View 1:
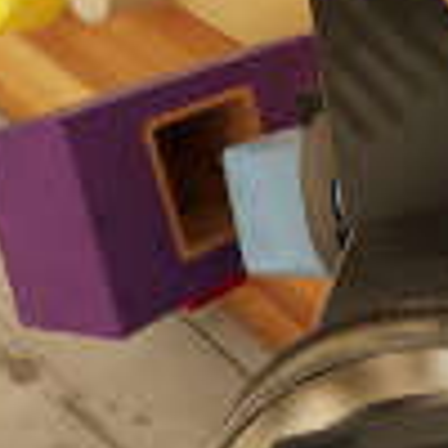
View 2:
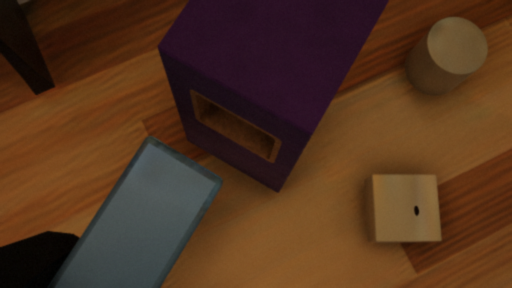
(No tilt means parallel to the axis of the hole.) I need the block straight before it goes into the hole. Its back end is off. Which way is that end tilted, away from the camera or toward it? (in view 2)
Away from the camera.
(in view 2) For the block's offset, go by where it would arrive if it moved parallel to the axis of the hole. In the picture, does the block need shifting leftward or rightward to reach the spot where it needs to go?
It needs shifting rightward.
